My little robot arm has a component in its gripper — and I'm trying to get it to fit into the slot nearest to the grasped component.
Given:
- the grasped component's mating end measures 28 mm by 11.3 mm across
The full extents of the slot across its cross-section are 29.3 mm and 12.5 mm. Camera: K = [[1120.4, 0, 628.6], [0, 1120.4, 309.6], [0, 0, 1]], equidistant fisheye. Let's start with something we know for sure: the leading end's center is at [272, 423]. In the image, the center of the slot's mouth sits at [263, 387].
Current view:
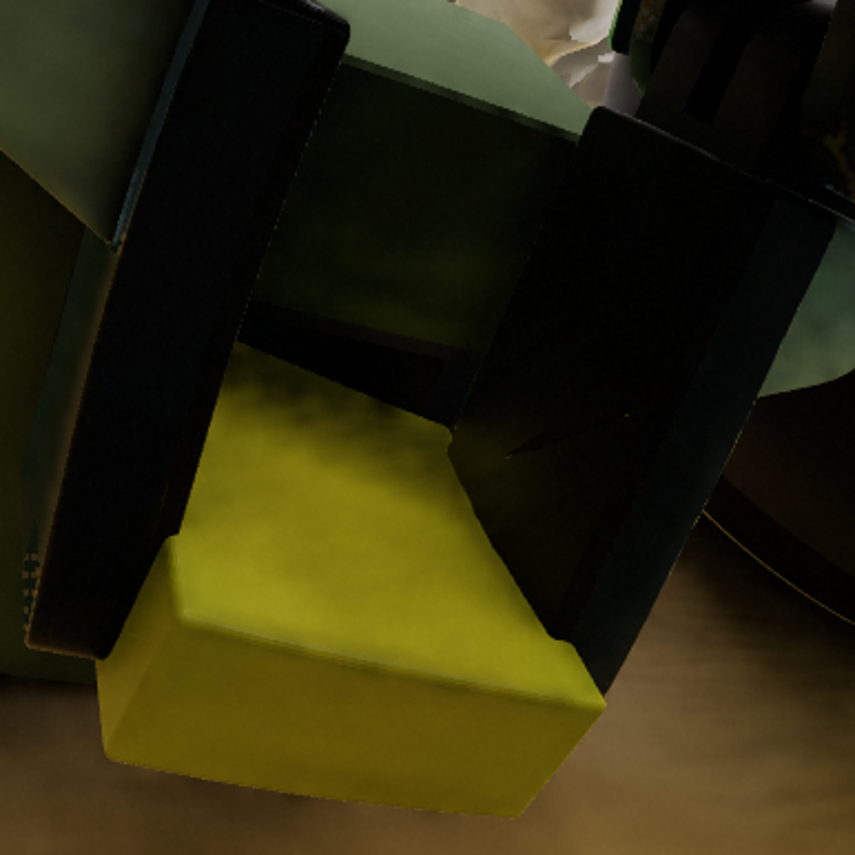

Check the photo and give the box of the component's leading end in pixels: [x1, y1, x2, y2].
[81, 297, 451, 526]

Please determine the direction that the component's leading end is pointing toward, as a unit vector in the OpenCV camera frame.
[-0.42, -0.46, 0.78]

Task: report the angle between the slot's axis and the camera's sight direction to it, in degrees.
37°

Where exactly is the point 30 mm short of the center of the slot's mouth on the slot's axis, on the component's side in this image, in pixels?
[342, 666]

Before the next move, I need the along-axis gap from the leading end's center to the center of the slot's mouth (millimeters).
5.4 mm

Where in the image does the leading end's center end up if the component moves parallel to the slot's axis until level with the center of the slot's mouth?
[262, 383]

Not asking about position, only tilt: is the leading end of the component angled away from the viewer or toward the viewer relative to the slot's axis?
Away

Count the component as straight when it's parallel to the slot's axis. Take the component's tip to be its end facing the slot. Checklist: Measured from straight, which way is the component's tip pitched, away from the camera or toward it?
The tip is pitched 4° away from the camera.

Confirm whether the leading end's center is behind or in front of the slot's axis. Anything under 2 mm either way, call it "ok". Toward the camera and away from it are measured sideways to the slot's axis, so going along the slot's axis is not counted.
ok

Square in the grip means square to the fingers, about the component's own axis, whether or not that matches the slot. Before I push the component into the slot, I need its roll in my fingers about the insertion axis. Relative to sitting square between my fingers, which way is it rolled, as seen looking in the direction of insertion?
Clockwise

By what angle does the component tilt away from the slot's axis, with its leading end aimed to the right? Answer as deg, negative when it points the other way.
-1

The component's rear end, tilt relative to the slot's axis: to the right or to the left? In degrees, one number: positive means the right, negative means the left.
1

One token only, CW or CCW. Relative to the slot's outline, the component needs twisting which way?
CCW

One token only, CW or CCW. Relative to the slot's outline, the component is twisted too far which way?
CW
